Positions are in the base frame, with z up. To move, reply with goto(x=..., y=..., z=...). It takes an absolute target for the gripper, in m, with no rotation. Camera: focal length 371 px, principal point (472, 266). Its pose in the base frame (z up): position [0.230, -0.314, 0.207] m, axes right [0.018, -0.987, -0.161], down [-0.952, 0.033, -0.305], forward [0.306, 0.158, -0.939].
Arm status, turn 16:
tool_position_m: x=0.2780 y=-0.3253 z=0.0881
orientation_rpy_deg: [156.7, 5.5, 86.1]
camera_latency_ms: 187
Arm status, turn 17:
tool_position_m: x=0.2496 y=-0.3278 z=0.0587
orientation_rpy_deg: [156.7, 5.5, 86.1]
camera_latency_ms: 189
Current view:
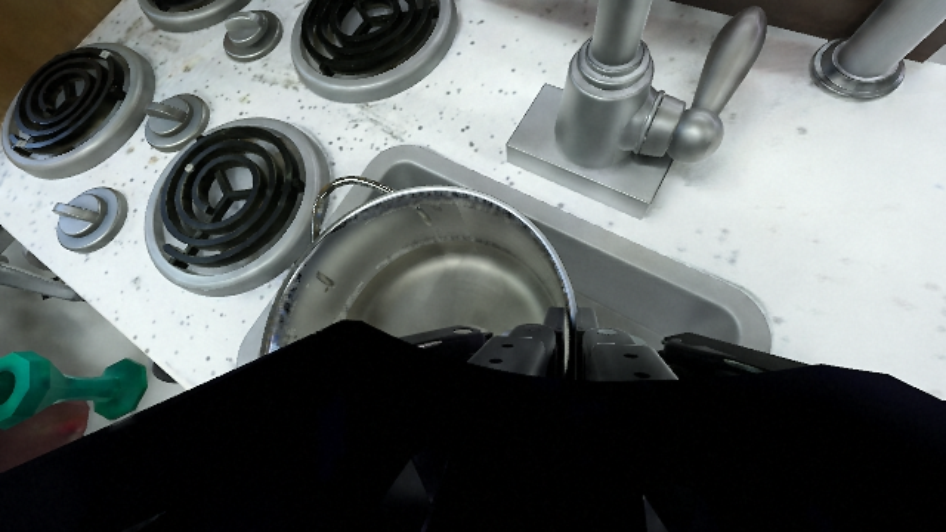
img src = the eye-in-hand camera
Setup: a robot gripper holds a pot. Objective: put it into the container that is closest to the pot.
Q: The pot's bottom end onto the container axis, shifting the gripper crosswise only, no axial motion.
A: goto(x=0.2554, y=-0.3408, z=0.0587)
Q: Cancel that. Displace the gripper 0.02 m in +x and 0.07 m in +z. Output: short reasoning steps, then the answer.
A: Now at x=0.2496 y=-0.3278 z=0.0587
Move by x=0.0200 y=0.0000 z=0.0700
x: 0.2496 + 0.0200 = 0.2696
y: -0.3278 + 0.0000 = -0.3278
z: 0.0587 + 0.0700 = 0.1287
Answer: goto(x=0.2696, y=-0.3278, z=0.1287)
